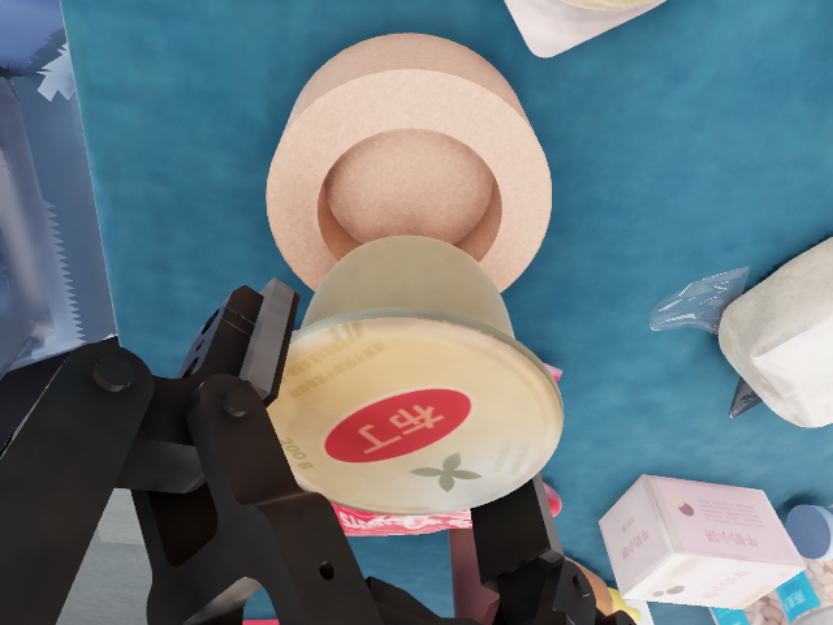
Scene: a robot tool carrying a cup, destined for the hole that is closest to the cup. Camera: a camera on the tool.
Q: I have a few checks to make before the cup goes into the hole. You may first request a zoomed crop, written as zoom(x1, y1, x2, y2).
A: zoom(130, 0, 600, 470)
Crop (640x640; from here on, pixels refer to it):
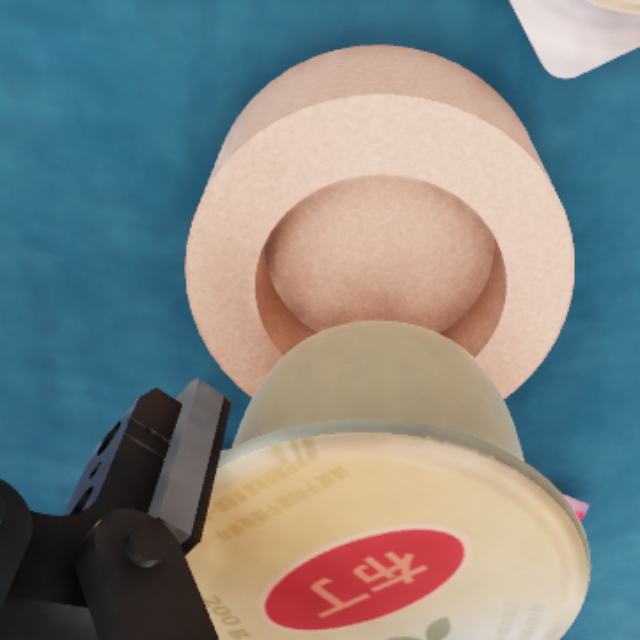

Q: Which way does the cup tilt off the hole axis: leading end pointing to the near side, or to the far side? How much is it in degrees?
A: 0 degrees

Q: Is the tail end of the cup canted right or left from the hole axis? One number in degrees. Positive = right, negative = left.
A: -3

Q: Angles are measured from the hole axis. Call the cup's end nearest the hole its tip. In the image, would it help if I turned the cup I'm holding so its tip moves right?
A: No

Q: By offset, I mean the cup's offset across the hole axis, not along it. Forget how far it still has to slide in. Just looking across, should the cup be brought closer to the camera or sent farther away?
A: closer

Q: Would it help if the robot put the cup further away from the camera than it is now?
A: No

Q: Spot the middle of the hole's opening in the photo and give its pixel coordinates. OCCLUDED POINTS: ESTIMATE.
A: (381, 297)

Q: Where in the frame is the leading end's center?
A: (380, 415)

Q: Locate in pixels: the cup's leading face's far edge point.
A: (383, 496)

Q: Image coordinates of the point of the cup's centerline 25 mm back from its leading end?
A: (376, 493)

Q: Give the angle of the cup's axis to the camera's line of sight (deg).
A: 40

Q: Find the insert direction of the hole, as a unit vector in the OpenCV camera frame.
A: [-0.03, -0.65, 0.76]

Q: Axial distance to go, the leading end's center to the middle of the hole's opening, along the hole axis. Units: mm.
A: 32.1 mm

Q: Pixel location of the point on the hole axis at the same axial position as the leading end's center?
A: (384, 372)

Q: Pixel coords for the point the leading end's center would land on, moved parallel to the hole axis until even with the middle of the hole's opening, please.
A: (378, 337)
